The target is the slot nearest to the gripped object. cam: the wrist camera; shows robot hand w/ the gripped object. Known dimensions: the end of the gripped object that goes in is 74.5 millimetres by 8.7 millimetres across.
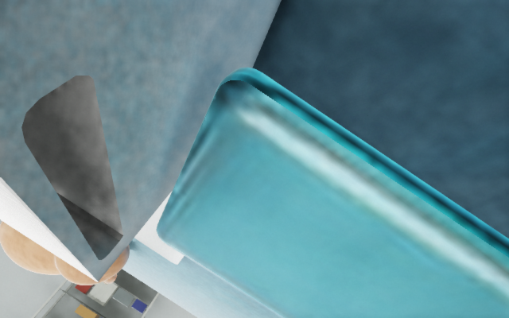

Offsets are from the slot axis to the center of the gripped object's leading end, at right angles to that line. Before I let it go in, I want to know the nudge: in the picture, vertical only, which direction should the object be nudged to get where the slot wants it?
Down
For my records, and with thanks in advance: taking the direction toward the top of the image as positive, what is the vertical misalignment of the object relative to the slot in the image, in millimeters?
+18 mm
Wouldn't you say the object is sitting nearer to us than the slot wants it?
No
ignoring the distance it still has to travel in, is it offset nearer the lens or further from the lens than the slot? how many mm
further from the lens, 15 mm
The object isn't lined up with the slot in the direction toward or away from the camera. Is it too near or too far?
Too far
